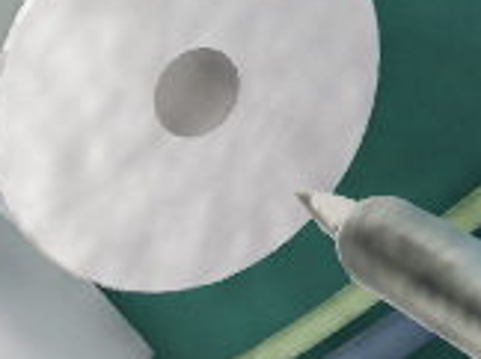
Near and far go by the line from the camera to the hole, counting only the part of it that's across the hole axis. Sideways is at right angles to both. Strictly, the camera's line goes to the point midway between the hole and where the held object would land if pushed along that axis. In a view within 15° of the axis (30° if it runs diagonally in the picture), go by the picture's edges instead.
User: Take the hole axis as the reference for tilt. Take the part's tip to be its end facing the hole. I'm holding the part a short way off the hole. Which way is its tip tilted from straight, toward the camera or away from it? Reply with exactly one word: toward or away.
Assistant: away
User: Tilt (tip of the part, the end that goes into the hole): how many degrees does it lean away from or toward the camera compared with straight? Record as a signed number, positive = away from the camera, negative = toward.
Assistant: 7°
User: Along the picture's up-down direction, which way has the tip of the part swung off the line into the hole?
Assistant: Downward
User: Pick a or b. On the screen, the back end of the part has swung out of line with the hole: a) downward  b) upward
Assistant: b
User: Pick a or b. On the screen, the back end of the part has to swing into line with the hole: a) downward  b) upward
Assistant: a
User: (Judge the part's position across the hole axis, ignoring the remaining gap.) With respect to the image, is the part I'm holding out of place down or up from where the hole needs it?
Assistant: down
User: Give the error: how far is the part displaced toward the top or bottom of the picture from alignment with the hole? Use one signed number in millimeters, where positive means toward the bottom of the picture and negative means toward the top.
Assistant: +2.0 mm
